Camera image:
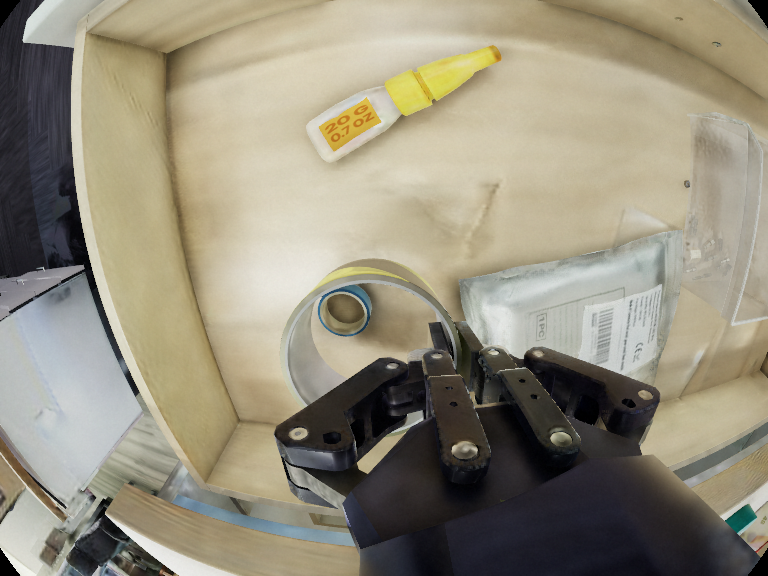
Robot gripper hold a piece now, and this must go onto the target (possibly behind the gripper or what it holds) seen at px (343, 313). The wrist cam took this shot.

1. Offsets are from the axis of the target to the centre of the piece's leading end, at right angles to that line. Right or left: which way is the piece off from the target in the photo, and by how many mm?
Right, 21 mm
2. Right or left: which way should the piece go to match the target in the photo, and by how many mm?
Left, 21 mm
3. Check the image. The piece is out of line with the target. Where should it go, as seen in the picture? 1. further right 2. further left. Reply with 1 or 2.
2
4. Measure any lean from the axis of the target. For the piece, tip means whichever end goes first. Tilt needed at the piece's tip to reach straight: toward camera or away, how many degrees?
Toward, 11°
